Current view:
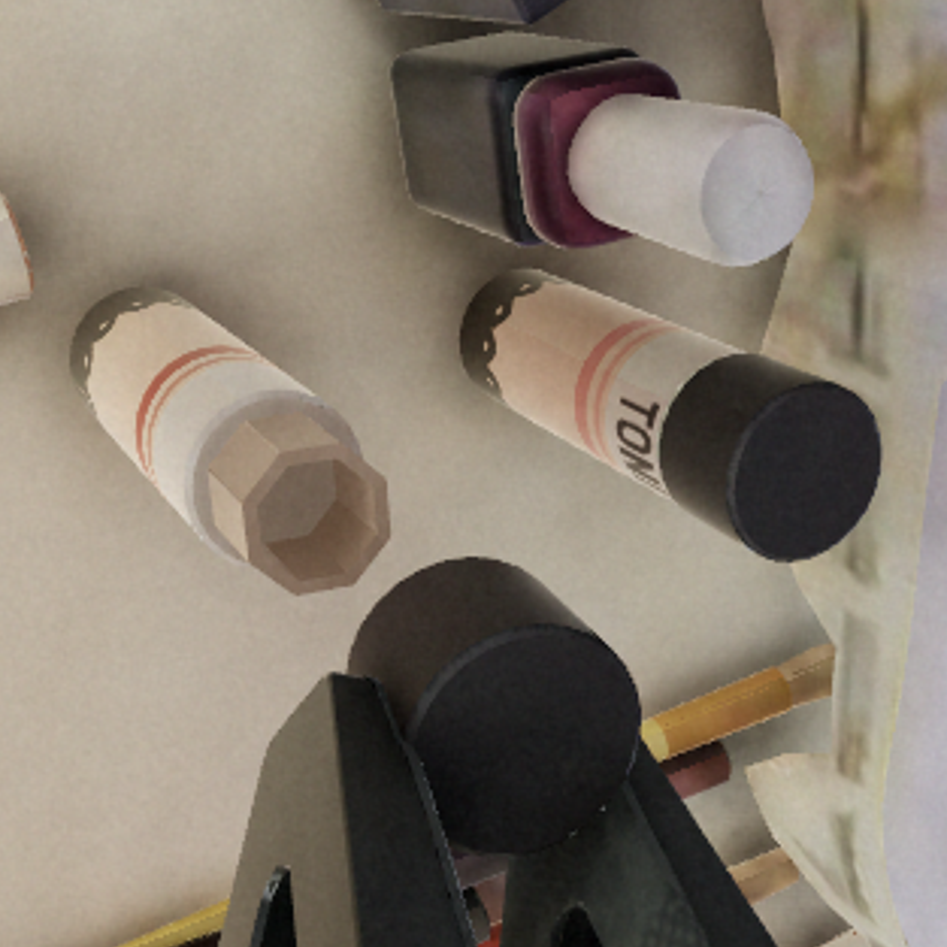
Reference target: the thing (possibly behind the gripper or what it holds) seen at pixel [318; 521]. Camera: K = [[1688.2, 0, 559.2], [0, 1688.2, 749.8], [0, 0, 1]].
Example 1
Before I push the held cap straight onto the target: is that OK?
No. Tilt the held cap's tail end 3° to the right, pivoting on its leading end. Move the held cap 2.8 mm to the left and 4.7 mm toward the top of the picture. Then push it straight on.
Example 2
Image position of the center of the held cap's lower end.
(457,665)
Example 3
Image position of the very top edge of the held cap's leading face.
(455,554)
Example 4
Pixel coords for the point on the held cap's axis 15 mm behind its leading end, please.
(522,742)
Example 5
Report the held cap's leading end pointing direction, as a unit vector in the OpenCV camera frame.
[-0.38, -0.43, 0.82]
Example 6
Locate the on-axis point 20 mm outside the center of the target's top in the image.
(392,588)
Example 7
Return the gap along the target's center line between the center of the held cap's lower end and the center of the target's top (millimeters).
27.5 mm
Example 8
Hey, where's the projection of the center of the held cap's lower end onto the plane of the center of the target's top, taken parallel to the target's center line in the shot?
(348,564)
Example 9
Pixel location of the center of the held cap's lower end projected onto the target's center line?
(424,618)
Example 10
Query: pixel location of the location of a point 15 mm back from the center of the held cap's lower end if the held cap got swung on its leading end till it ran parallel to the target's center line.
(532,735)
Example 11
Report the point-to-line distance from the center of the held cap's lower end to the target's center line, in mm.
5.5 mm
